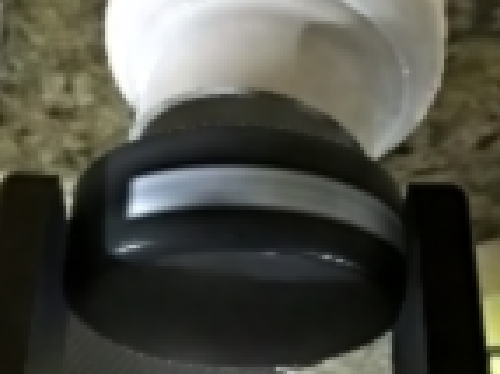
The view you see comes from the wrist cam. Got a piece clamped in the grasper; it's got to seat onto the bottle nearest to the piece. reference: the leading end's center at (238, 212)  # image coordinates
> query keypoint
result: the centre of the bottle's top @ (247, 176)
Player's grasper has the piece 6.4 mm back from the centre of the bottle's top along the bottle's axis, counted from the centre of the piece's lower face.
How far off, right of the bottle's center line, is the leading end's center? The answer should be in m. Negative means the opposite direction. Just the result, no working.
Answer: 0.000

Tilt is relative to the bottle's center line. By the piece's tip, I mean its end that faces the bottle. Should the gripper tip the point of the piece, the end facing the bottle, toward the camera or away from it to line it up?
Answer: Away from it

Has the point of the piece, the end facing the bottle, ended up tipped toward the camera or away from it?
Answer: Toward the camera

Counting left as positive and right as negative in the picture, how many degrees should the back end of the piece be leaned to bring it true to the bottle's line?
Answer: 8.9°

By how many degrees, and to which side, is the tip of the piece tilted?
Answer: 8.9° to the left

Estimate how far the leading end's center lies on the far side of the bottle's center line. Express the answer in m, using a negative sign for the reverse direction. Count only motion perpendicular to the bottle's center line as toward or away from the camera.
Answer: 0.000

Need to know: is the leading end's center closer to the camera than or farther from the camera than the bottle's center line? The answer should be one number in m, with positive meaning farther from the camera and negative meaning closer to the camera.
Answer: 0.000

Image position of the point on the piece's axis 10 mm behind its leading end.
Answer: (236, 285)

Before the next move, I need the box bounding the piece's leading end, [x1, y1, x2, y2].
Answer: [74, 121, 403, 279]

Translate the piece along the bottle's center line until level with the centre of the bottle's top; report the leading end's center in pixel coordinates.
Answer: (245, 174)
